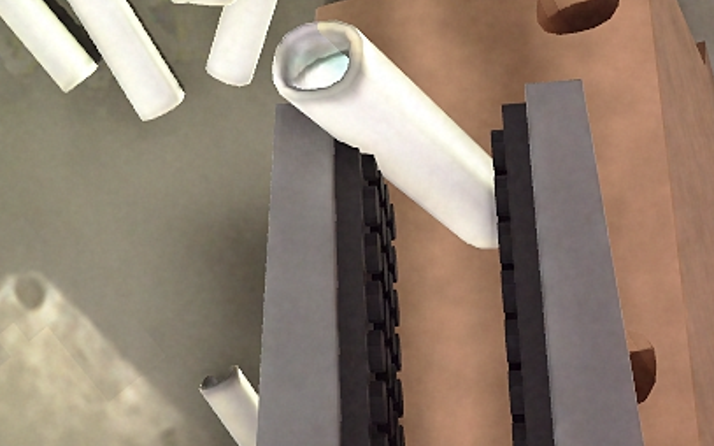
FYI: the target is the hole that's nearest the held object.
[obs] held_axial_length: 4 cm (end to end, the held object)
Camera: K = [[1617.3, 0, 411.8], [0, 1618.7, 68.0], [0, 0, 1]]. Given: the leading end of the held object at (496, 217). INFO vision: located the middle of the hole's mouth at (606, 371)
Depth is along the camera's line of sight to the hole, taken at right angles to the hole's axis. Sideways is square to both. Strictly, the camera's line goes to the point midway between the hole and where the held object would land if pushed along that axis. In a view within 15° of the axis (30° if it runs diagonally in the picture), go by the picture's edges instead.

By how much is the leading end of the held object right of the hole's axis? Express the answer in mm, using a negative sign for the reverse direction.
-0.6
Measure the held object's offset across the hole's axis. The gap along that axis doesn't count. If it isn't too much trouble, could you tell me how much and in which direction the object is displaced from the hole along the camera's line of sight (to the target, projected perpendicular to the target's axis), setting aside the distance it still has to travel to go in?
4.0 mm away from the camera
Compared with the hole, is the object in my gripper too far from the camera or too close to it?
It's too far from the camera.
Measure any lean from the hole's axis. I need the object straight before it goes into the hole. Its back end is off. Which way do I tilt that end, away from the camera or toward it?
Away from the camera.
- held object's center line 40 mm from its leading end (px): (317, 60)
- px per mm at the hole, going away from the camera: 8.3
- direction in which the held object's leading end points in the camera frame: [0.37, 0.37, 0.85]
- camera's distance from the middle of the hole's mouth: 17.3 cm
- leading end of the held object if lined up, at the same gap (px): (520, 242)
